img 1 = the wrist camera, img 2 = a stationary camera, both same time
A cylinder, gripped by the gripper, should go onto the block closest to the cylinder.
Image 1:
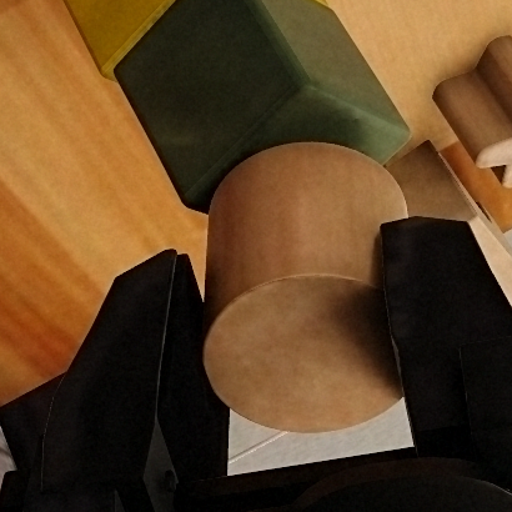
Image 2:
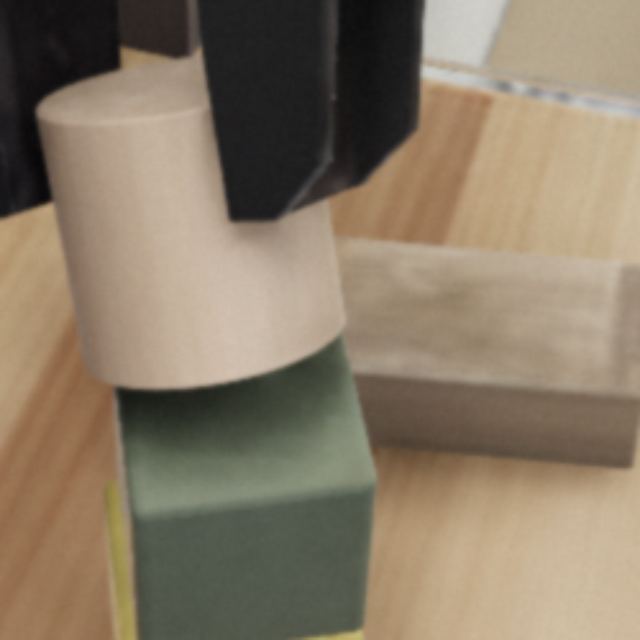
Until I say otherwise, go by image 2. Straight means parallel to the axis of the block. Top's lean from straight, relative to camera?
27° away from the camera.
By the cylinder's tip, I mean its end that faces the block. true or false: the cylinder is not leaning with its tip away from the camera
true
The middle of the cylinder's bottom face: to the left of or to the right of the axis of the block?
left
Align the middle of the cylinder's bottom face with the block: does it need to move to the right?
yes
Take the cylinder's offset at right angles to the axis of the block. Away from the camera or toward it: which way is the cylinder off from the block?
away
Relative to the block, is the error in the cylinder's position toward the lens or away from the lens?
Away from the lens
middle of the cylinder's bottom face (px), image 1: [308, 221]
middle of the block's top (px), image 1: [303, 172]
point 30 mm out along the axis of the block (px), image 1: [396, 333]
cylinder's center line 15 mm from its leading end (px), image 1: [310, 290]
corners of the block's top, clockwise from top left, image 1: [180, 210], [308, 85], [419, 137], [299, 247]
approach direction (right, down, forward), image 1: [-0.44, -0.77, 0.45]
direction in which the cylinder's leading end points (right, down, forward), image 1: [-0.06, -0.66, 0.75]
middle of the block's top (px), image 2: [239, 398]
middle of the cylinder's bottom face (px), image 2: [215, 338]
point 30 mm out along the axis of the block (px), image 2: [239, 198]
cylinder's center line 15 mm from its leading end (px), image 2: [191, 207]
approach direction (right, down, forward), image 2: [-0.06, 0.75, 0.66]
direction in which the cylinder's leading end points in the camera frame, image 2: [0.14, 0.96, 0.26]
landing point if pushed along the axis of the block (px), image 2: [215, 388]
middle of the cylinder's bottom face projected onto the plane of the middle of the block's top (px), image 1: [285, 180]
